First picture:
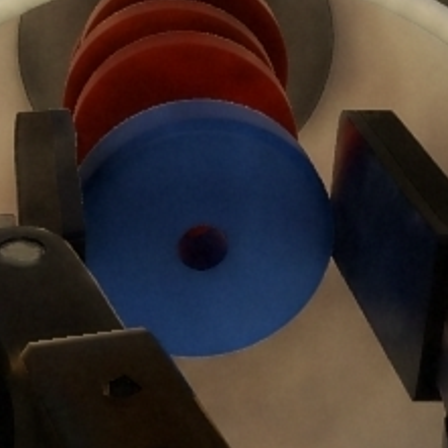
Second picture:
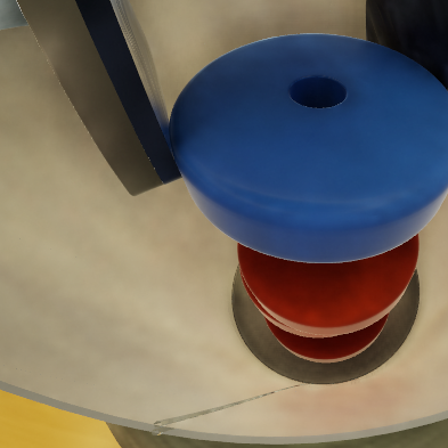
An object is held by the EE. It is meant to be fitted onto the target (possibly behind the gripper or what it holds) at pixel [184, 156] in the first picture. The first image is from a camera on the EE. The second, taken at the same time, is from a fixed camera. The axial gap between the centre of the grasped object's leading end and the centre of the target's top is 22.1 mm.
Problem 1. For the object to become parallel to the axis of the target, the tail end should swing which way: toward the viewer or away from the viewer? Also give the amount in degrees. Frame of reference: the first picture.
toward, 3 deg
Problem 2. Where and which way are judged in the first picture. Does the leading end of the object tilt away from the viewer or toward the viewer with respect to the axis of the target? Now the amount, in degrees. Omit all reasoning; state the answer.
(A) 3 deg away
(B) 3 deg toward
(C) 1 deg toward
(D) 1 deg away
B
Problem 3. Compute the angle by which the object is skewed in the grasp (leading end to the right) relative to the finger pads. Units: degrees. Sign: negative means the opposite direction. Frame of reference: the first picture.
0
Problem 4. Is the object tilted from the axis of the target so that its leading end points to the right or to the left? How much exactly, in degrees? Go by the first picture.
left, 6 deg
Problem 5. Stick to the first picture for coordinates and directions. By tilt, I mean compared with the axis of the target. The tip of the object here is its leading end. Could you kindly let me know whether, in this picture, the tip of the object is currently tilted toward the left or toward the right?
The tip is tilted toward the left.
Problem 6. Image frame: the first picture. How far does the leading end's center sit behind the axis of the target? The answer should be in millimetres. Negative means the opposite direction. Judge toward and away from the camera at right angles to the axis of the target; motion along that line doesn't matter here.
-0.5
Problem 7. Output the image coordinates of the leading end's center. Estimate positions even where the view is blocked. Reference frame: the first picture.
(191, 214)
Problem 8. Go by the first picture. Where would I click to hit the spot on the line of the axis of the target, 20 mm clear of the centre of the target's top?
(190, 210)
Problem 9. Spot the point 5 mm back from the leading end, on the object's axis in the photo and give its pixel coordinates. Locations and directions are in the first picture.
(196, 230)
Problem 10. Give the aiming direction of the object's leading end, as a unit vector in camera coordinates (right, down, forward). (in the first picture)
[-0.03, -0.35, 0.94]
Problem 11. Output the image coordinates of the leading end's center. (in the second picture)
(316, 148)
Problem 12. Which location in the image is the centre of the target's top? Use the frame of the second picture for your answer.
(326, 231)
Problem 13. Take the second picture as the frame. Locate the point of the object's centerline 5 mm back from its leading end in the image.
(317, 121)
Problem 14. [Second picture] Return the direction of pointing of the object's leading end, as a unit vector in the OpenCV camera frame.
[0.11, 0.48, 0.87]
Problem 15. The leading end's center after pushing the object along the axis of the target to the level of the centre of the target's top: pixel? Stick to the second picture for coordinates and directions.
(326, 229)
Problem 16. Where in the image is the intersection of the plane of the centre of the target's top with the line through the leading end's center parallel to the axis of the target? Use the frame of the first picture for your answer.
(184, 153)
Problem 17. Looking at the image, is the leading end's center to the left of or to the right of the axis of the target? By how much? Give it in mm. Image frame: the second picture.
left, 0.1 mm
